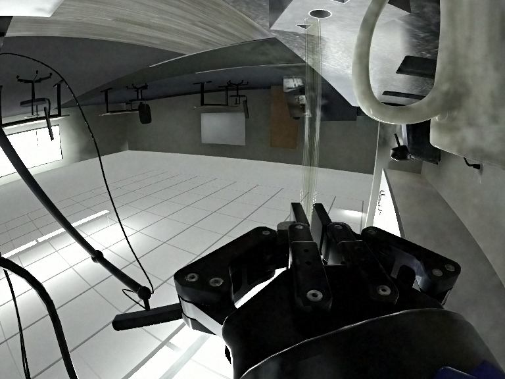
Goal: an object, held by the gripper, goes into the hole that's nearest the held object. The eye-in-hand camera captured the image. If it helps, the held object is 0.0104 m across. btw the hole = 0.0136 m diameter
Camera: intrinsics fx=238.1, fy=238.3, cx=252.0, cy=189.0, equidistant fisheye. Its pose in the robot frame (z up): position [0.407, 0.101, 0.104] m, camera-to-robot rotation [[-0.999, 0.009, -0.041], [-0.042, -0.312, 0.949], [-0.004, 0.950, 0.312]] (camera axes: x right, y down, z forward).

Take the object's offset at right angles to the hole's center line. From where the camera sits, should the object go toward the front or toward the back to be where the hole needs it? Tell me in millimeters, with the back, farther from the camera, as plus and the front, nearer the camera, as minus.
-4 mm
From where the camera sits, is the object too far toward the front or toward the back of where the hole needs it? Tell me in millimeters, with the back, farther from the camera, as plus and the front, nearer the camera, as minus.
+4 mm
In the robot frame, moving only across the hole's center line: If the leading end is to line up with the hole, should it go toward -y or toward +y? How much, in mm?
5 mm -y
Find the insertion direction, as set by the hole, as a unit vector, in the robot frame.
[0.00, 0.00, -1.00]
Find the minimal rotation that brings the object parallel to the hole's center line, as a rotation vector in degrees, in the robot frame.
[-1, 0, 0]
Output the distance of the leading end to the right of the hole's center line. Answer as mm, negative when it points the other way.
-5
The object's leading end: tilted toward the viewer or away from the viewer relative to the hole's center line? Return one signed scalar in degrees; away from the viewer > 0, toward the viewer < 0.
1
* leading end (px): (312, 19)
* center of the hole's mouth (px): (320, 13)
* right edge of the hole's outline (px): (330, 14)
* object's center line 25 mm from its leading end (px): (313, 53)
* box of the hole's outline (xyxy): [309, 9, 330, 17]
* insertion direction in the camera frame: [0.00, -0.95, -0.31]
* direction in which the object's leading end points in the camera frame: [0.01, -0.95, -0.30]
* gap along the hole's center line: 3 mm
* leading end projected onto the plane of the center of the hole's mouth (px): (312, 16)
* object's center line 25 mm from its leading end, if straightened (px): (313, 54)
